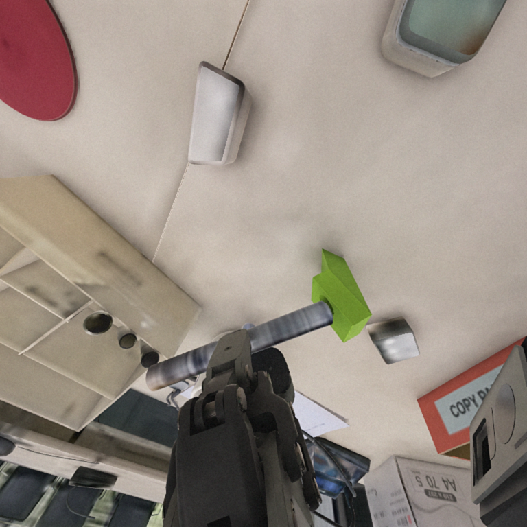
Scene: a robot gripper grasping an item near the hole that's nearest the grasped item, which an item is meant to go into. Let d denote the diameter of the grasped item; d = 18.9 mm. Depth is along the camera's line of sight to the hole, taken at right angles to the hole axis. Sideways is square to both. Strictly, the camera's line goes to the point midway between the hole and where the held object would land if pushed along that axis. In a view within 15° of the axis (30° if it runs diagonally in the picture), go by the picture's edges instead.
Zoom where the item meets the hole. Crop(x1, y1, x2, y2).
crop(220, 260, 390, 430)
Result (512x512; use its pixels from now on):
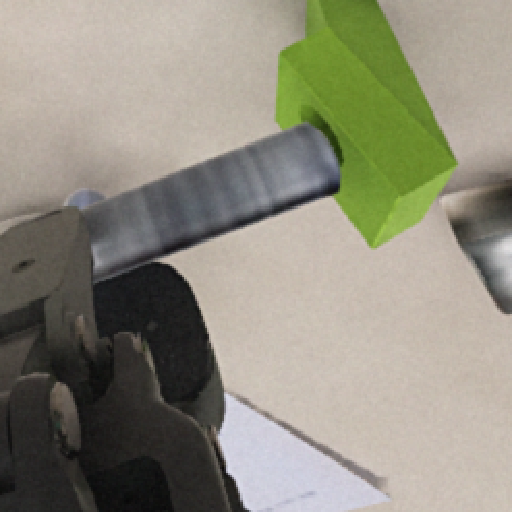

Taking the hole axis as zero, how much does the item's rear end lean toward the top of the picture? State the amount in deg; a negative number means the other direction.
+8

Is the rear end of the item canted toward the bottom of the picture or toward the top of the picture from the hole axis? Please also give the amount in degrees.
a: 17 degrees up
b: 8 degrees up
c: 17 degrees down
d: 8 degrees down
b

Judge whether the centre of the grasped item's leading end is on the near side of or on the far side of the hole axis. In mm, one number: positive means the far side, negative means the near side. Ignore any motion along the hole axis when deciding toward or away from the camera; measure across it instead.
-12.6

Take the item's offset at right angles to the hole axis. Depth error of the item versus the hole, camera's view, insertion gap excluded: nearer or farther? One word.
nearer

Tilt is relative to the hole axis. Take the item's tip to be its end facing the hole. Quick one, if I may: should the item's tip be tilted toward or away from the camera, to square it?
Away

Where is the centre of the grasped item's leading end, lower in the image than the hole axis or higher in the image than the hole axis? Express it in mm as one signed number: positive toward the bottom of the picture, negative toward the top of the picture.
+5.0

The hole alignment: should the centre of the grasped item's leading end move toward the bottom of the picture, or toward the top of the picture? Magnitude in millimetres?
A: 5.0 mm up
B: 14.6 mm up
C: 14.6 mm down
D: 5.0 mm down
A

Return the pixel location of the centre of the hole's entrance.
[320, 135]

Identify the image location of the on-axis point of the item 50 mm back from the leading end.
[145, 223]

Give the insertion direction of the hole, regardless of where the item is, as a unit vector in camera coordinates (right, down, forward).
[0.89, -0.43, 0.16]

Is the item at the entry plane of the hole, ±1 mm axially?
no

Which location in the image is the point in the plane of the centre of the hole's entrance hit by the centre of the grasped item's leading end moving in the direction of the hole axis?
[345, 144]
